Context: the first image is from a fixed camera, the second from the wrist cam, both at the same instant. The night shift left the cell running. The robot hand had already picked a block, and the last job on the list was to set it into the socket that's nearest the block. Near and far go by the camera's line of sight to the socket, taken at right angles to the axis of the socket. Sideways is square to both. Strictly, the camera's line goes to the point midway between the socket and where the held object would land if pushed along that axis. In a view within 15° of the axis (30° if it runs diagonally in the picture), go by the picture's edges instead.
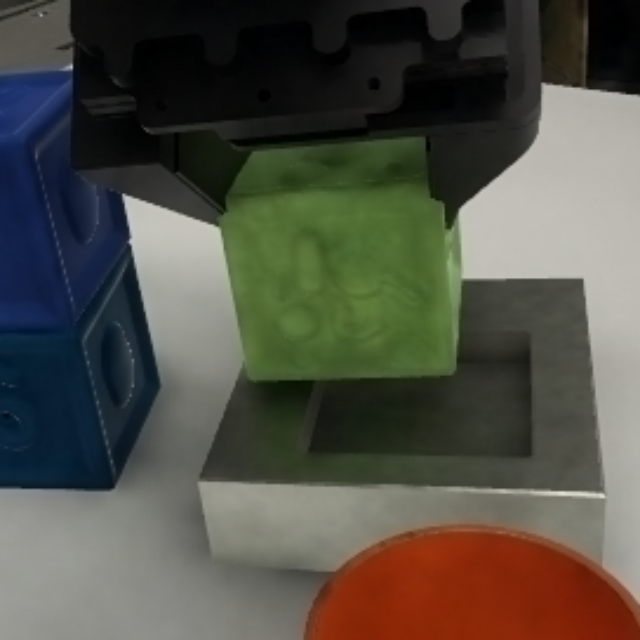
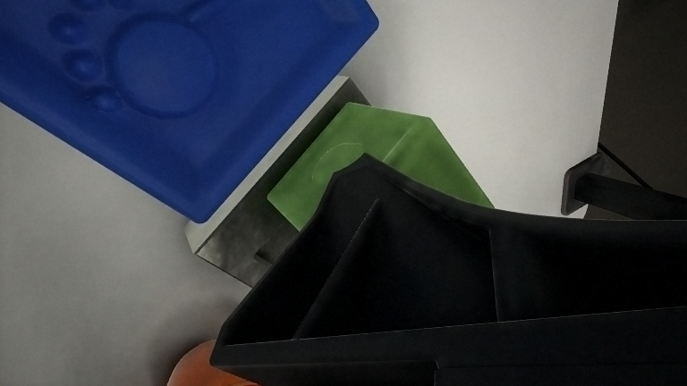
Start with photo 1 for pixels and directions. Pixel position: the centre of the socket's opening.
(419, 388)
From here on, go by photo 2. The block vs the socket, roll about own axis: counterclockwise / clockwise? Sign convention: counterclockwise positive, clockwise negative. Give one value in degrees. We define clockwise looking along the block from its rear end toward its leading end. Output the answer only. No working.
1
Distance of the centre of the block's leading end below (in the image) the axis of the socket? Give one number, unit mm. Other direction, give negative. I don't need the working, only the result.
-25.3
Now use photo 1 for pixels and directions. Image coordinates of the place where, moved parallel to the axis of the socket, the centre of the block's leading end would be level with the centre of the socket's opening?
(361, 339)
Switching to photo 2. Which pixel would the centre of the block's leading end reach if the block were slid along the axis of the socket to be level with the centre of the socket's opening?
(341, 181)
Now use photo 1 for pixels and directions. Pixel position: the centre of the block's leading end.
(360, 326)
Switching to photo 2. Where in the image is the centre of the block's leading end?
(345, 184)
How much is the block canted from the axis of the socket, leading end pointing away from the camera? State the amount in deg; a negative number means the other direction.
2
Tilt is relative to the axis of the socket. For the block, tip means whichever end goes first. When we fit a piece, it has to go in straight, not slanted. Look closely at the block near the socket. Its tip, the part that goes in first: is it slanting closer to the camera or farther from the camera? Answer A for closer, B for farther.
B
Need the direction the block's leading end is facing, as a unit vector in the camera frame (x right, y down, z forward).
[-0.48, -0.30, 0.83]
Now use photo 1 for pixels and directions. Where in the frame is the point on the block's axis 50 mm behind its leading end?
(340, 158)
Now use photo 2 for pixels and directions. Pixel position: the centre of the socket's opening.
(330, 239)
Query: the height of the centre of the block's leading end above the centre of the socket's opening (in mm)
4.2 mm
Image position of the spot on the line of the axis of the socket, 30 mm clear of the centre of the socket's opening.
(363, 268)
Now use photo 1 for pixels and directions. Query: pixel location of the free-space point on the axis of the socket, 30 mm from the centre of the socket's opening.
(413, 286)
